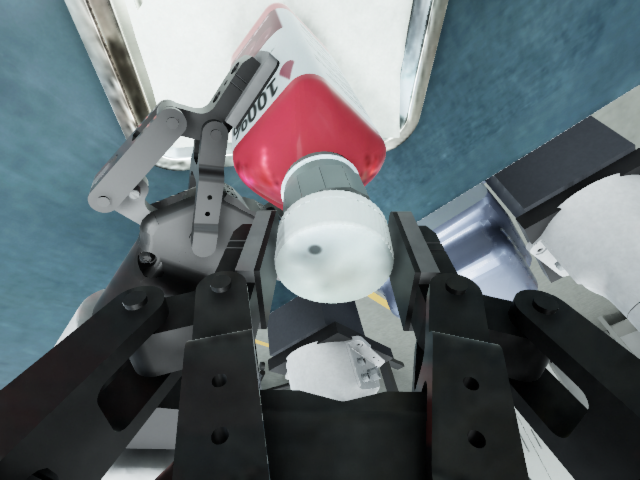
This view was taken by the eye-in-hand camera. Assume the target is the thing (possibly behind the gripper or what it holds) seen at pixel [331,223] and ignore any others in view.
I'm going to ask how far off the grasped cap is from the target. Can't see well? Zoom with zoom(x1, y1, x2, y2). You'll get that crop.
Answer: zoom(250, 130, 440, 320)
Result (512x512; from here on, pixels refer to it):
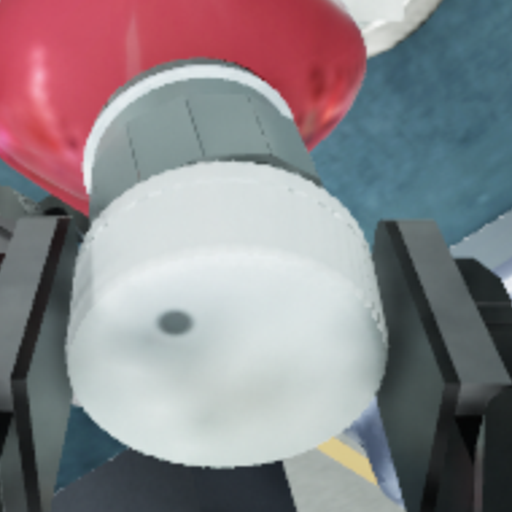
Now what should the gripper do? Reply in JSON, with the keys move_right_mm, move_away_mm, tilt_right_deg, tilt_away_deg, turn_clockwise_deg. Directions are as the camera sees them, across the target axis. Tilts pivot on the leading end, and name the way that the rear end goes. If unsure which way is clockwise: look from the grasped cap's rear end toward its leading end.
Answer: {"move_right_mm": 0.7, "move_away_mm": 0.3, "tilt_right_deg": 9, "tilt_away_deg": 6, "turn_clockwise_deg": 0}
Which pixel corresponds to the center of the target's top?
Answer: (219,251)
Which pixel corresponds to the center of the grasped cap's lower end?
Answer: (222,280)
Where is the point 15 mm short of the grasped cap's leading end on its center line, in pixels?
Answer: (226,359)
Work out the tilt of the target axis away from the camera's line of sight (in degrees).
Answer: 45.6 degrees
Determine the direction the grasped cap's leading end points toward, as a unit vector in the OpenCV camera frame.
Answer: [0.00, -0.68, 0.73]
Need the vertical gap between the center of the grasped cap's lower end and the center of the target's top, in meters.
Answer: 0.0060 m
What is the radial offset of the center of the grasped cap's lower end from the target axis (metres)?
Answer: 0.0008 m
